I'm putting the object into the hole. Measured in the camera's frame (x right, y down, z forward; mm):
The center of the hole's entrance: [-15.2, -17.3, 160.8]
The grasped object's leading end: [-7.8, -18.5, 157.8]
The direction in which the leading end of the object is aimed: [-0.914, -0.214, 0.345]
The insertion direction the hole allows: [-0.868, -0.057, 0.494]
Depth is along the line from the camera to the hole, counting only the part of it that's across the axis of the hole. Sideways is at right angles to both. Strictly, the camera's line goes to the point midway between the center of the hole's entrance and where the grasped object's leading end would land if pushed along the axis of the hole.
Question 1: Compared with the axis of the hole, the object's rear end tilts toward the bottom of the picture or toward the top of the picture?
down
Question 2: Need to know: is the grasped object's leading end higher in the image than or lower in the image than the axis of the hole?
higher
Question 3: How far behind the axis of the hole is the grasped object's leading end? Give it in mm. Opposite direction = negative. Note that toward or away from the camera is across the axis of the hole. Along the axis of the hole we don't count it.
1.2
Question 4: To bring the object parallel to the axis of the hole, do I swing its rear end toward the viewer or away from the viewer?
toward
